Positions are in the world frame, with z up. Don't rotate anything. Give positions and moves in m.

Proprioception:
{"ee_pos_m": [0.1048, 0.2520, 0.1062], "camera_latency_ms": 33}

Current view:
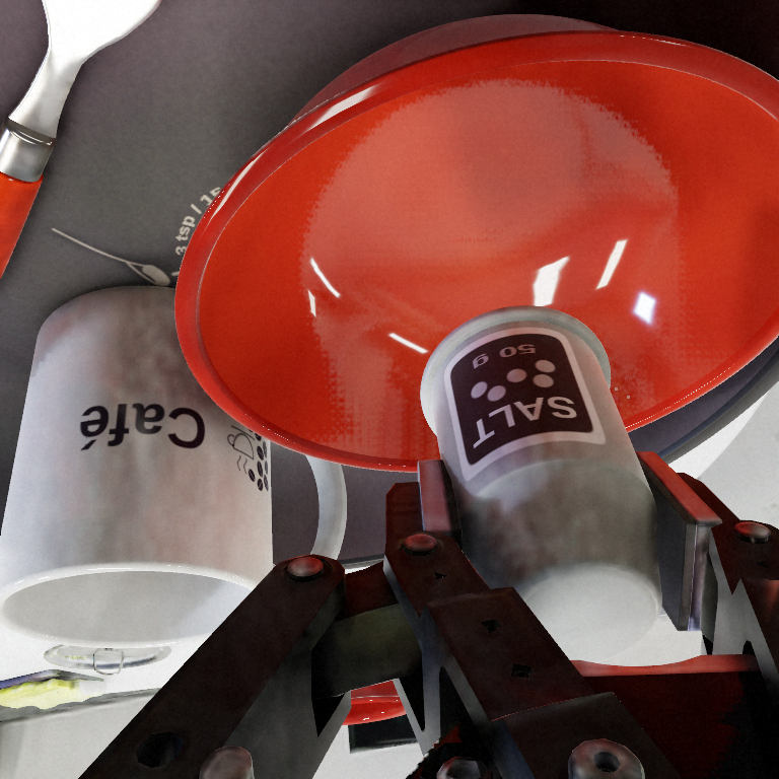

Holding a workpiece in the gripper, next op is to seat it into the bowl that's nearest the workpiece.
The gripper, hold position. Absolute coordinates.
[0.1048, 0.2520, 0.1062]
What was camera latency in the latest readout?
33 ms
